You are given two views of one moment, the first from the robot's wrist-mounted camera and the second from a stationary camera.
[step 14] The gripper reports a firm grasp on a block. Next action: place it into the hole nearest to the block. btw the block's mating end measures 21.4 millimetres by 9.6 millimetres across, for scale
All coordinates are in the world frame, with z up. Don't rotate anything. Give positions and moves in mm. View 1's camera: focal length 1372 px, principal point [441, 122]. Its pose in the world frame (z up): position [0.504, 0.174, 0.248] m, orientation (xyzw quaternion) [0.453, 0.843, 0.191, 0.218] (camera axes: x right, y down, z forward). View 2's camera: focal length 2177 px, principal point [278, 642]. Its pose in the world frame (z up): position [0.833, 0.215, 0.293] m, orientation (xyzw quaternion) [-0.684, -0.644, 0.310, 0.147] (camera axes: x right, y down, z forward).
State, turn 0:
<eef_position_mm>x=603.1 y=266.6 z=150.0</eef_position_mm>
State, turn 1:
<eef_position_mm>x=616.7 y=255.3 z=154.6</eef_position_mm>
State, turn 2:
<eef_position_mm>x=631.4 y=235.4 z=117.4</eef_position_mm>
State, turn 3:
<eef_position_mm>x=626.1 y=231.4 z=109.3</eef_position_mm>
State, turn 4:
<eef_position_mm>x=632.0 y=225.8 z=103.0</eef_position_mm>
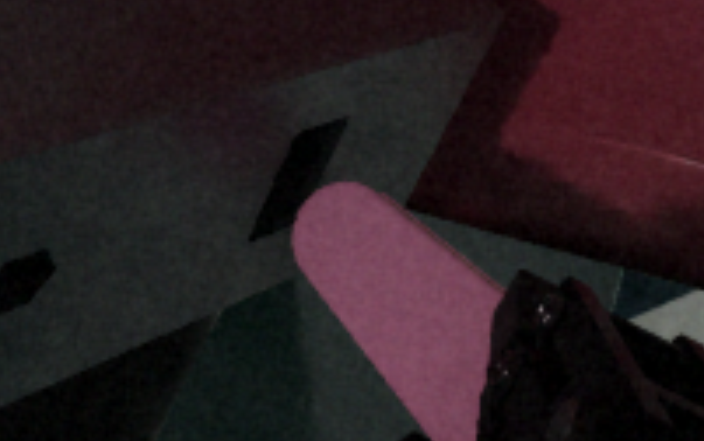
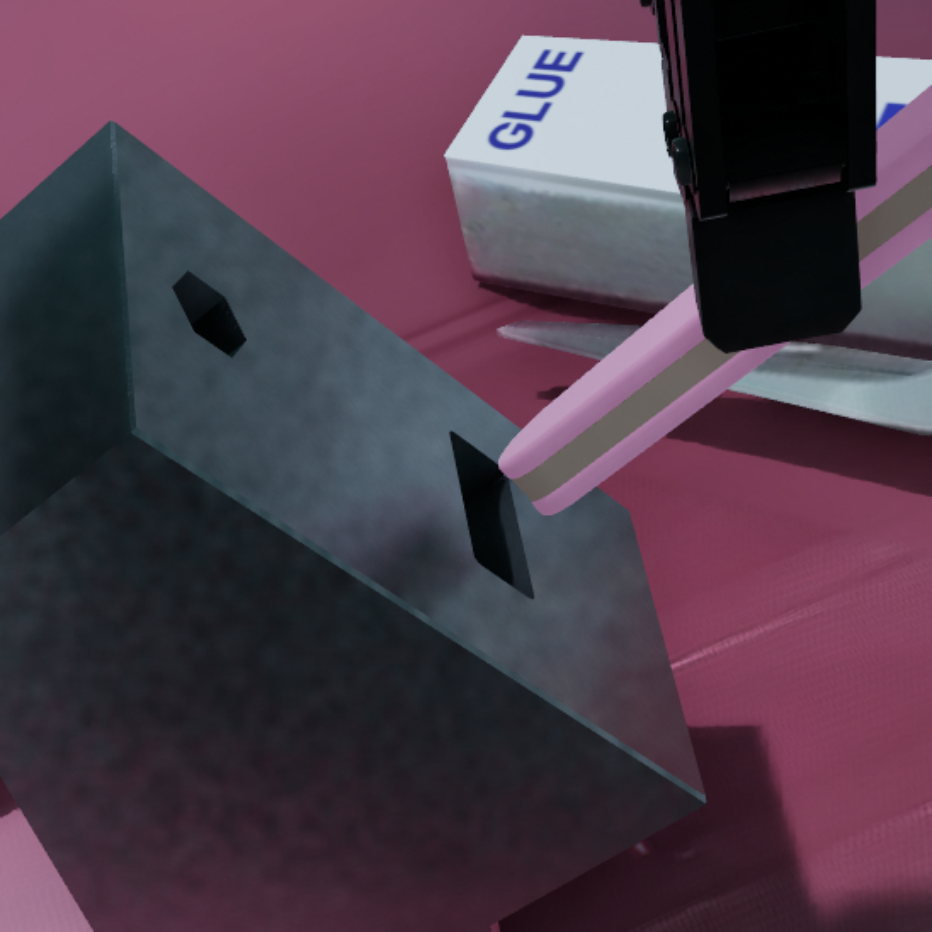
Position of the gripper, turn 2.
x=631.4 y=235.4 z=117.4
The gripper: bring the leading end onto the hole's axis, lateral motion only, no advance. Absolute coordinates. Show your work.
Now at x=632.0 y=225.8 z=103.0
Move by x=0.4 y=0.5 z=-0.8
x: 632.0 + 0.4 = 632.4
y: 225.8 + 0.5 = 226.3
z: 103.0 - 0.8 = 102.2
Answer: x=632.4 y=226.3 z=102.2
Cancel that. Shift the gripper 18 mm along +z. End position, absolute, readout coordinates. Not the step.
x=632.0 y=225.8 z=121.0
